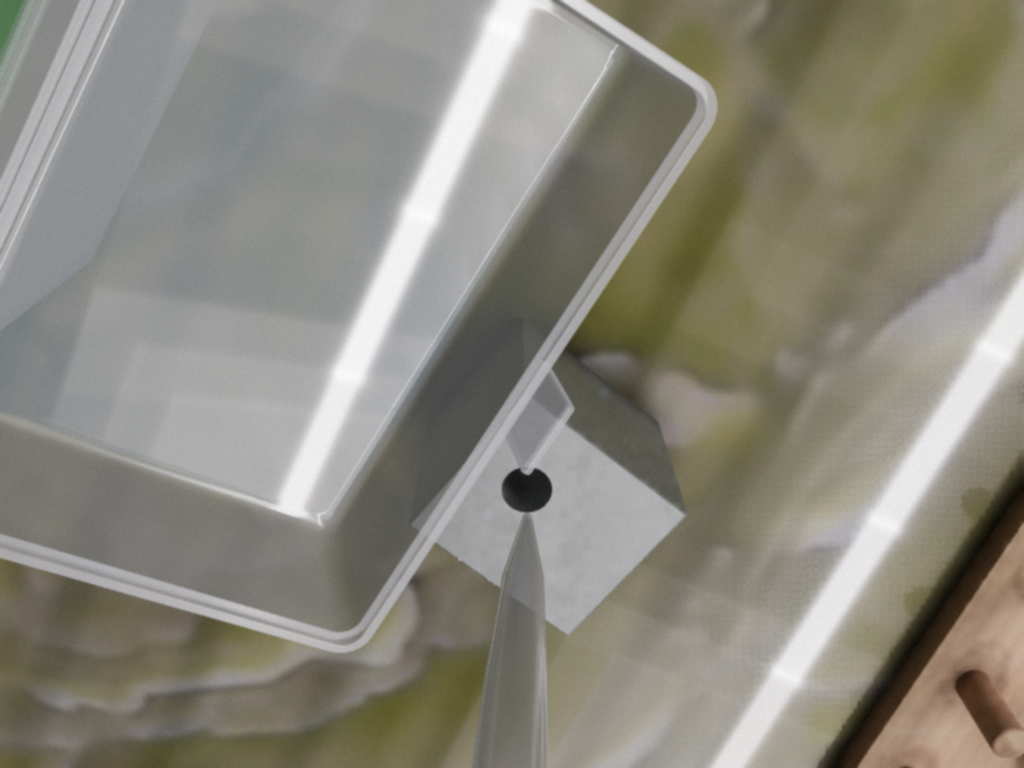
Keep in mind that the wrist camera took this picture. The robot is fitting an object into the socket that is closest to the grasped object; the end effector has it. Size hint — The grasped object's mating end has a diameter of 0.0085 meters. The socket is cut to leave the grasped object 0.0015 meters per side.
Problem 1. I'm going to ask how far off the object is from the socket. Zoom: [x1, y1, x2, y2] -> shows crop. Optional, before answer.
[410, 420, 600, 610]
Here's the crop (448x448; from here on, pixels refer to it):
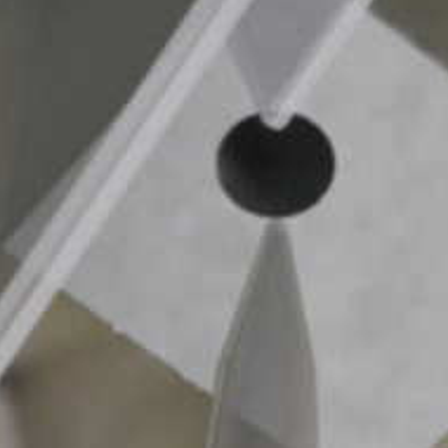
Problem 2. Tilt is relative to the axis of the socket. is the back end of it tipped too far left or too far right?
left
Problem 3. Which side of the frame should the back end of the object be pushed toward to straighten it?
Right
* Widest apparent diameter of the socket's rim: 120 px
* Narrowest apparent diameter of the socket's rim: 107 px
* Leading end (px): (276, 227)
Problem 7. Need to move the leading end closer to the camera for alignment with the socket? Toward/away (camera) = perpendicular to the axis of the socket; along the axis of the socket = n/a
Yes
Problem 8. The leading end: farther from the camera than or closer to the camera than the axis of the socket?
Farther
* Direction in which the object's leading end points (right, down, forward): [0.04, -0.23, 0.97]
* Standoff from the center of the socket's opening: 1 mm
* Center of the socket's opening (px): (275, 164)
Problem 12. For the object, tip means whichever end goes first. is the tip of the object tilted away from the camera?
yes
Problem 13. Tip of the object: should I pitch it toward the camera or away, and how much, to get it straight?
Toward, 8°
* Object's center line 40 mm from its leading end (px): (264, 396)
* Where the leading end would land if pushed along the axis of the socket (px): (276, 220)
